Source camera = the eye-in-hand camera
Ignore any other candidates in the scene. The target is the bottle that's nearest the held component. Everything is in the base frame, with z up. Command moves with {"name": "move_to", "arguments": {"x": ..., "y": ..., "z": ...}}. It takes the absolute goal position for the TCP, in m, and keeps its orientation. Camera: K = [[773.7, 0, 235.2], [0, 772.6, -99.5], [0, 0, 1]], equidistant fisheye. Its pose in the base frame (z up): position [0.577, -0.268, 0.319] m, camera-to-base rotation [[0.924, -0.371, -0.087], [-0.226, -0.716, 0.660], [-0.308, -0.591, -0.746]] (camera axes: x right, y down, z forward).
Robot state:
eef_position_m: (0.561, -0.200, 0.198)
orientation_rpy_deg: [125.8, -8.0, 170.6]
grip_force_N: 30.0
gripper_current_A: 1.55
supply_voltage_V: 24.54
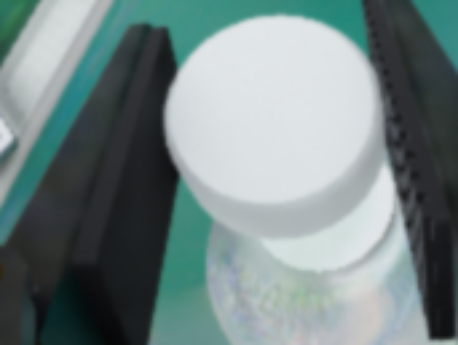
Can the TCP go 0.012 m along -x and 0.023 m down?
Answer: {"name": "move_to", "arguments": {"x": 0.549, "y": -0.200, "z": 0.175}}
